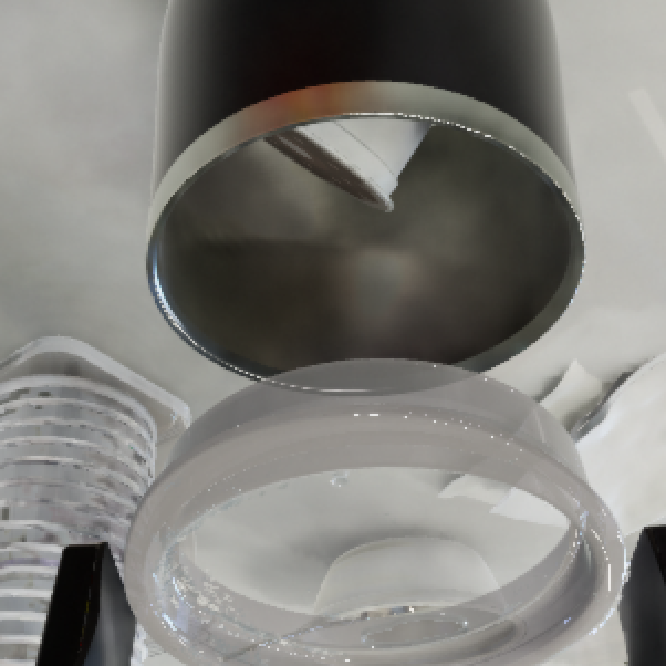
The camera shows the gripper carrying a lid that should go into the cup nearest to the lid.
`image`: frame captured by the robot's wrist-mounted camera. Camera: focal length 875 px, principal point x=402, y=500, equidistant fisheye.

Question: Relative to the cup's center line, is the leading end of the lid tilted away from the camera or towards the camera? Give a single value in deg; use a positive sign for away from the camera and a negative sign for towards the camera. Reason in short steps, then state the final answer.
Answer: If it were straight, the lid would be seen about 66° from end-on
It's seen about 54° from end-on
Its back end leans 66 - 54 = 12° towards the camera, so its leading end points away from the camera
Answer: +12

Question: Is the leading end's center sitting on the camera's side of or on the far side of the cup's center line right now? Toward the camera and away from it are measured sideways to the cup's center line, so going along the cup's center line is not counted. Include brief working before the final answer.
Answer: Leading end at x=375, y=514, cup at x=366, y=281
Gap along the axis ≈ 40.0 mm
Pushed straight in, it lands at x=367, y=320
Its miss has a component of 39.3 px away from the camera
Scale that way ≈ 3.34 px/mm
Offset = 39.3 / 3.34 = 11.8 mm
Answer: Far side

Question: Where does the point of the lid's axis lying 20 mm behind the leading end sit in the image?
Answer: x=380, y=619

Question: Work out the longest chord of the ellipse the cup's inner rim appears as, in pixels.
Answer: 419 px

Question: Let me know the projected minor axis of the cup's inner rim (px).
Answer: 270 px

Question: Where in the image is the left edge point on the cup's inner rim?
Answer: x=158, y=293

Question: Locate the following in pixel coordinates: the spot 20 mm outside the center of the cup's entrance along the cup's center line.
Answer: x=370, y=374

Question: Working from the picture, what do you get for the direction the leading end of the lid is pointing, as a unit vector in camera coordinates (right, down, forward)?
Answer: [-0.06, -0.79, 0.61]

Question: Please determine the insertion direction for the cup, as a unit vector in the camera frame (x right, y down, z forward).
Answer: [-0.05, -0.91, 0.42]
